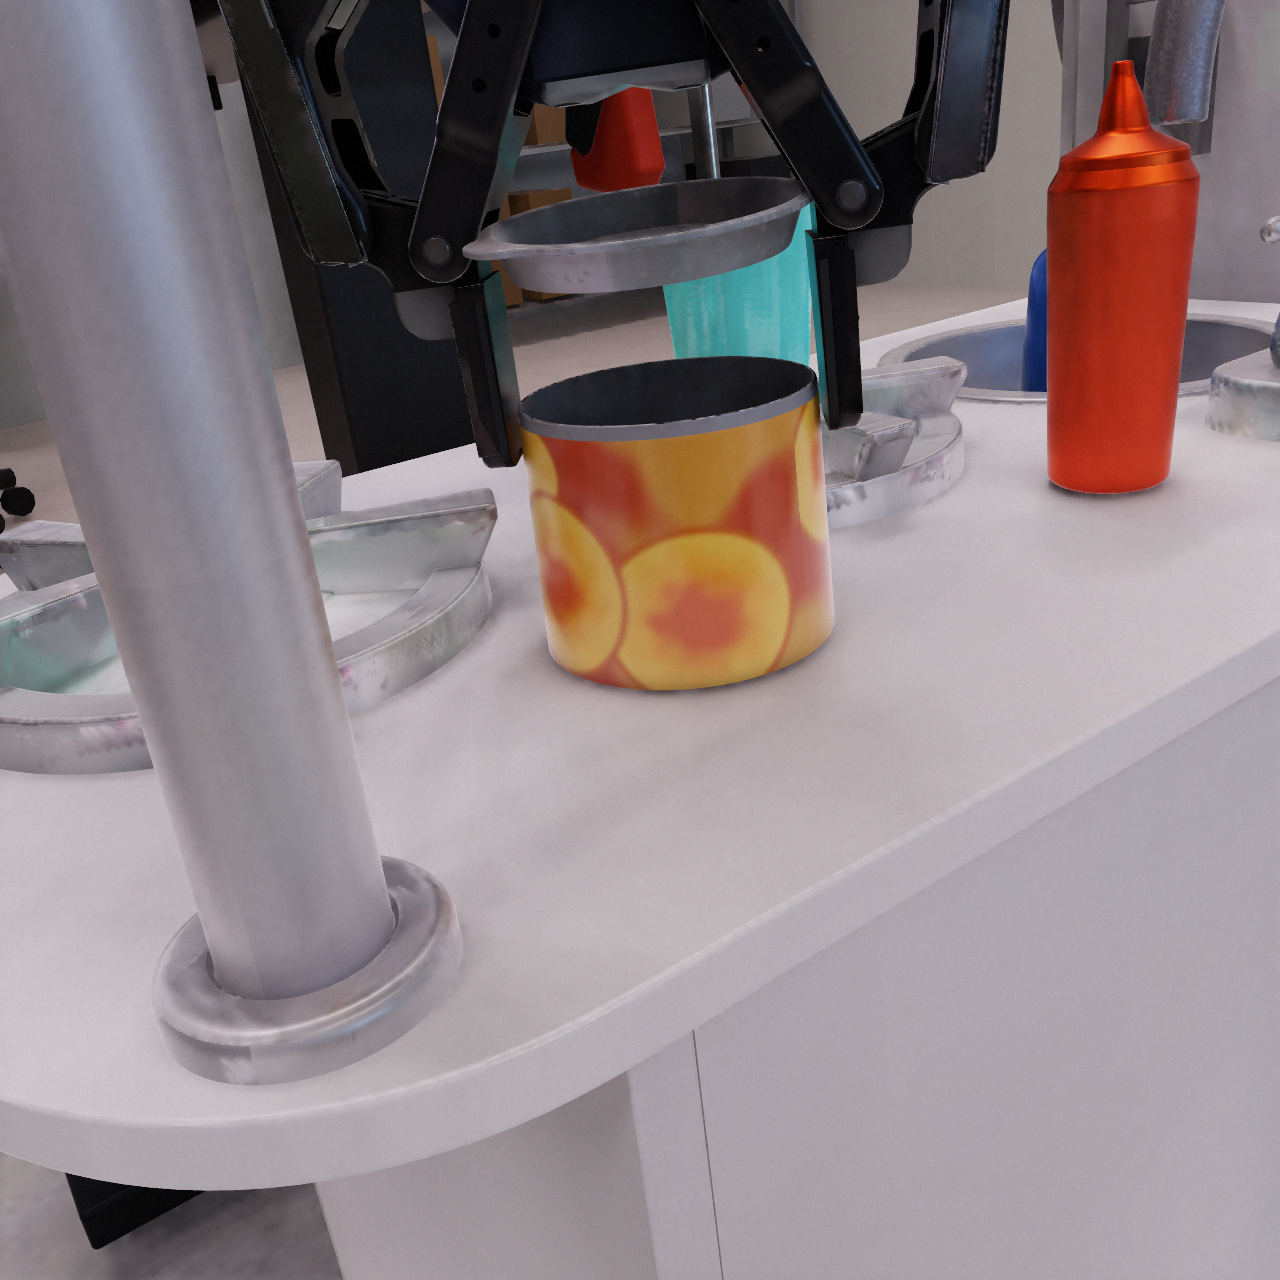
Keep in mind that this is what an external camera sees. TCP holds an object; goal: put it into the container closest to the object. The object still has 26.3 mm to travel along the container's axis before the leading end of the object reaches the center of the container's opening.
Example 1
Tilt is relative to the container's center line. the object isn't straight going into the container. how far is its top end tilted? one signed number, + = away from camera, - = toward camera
-5°
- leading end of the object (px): (650, 257)
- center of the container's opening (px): (665, 388)
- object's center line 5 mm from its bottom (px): (647, 231)
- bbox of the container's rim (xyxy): [522, 357, 812, 425]
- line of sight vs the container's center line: 78°
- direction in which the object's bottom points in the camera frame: [0.14, 0.87, 0.47]
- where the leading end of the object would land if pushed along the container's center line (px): (664, 389)
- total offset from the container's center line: 1.2 mm
